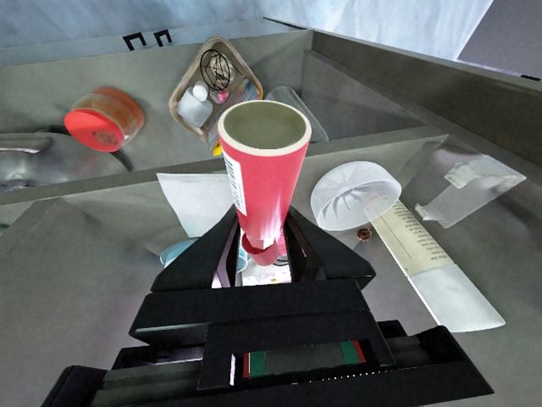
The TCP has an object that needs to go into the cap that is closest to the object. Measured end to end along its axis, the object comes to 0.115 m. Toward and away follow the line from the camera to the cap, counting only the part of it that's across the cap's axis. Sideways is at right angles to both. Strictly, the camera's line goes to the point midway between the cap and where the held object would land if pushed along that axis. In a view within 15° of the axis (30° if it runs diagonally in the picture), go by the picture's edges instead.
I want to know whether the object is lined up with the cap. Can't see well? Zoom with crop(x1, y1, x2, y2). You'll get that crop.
crop(200, 170, 310, 280)
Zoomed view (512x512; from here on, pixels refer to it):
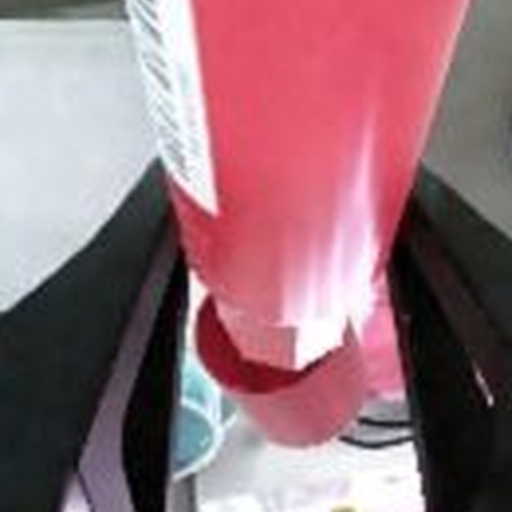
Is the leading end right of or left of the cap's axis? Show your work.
Leading end at (285, 304), cap at (267, 318)
Gap along the axis ≈ 5.4 mm
Pushed straight in, it lands at (292, 316)
Its miss has a component of 22.3 px right
Scale that way ≈ 4.66 px/mm
Offset = 22.3 / 4.66 = 4.8 mm
Answer: Right
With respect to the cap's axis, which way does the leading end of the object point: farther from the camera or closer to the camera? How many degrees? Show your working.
Leading end at (285, 304)
50 mm back along its center line: (289, 185)
If it were straight, that would be at (205, 156)
The difference has a component of 56.1 px closer to the camera
At about 4.68 px/mm, that's 56.1 / 4.68 = 12.0 mm
Its back end leans asin(12.0 / 50) = 14° that way, so its leading end points farther from the camera
Answer: 14 degrees farther
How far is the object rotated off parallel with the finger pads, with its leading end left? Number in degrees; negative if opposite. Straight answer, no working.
0
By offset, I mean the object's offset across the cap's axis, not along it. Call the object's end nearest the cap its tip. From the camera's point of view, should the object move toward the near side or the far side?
Toward the far side.
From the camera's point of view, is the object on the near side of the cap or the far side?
The near side.
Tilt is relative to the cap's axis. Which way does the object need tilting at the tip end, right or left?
Right
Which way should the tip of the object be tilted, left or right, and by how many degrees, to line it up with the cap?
Right, 10 degrees
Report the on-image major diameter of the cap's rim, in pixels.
148
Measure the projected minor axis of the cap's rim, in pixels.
125
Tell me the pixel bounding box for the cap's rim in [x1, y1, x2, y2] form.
[198, 255, 338, 388]
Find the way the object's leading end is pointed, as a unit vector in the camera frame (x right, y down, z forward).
[-0.06, 0.54, 0.84]
